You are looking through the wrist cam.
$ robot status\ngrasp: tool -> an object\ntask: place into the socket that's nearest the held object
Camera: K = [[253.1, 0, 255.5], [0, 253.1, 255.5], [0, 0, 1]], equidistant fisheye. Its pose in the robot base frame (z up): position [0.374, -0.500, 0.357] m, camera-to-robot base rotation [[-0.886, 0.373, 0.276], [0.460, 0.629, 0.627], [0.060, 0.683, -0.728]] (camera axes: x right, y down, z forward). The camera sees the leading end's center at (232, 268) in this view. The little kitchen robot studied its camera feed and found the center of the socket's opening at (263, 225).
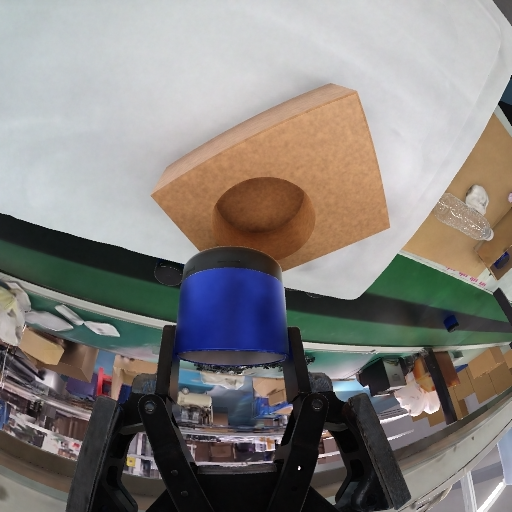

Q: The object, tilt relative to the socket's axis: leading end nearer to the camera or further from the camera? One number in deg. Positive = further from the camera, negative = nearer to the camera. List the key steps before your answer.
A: If it were straight, the object would be seen about 46° from end-on
It's seen about 61° from end-on
Its tail end leans 61 - 46 = 15° further from the camera, so its leading end points nearer to the camera
Final answer: -15
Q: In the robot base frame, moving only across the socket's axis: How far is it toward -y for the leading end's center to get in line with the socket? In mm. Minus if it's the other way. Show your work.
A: Move to the right ≈ 19.8 mm, along [-0.90, 0.44, 0.00]
Move further from the camera ≈ -21.0 mm, along [0.44, 0.90, 0.00]
y: 19.8 × 0.44 + -21.0 × 0.9 = -10.2 mm
Final answer: 10.2
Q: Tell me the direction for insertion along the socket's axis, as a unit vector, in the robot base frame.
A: [0.00, 0.00, -1.00]
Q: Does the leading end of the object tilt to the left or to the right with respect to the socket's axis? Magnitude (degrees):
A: right, 2 deg
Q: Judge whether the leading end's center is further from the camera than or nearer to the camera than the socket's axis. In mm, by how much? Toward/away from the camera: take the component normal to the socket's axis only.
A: further, 21.0 mm
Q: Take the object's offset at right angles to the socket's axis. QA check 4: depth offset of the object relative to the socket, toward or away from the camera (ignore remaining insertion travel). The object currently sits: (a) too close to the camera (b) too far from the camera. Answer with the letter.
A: b
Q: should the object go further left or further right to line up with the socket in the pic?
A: further right
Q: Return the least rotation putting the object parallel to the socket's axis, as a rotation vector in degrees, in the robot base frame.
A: [13, -9, 0]
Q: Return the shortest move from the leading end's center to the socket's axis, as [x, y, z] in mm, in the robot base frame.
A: [-27.0, -10.1, 0.0]
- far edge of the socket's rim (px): (263, 263)
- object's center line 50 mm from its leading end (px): (231, 352)
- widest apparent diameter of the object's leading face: 89 px
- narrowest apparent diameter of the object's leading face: 44 px
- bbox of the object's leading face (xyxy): [188, 243, 277, 287]
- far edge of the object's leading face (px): (236, 287)
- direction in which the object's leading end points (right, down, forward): [-0.03, -0.85, 0.53]
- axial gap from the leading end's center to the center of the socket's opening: 13.6 mm
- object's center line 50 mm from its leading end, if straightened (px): (232, 344)
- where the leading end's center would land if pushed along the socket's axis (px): (232, 253)
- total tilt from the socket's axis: 15 deg
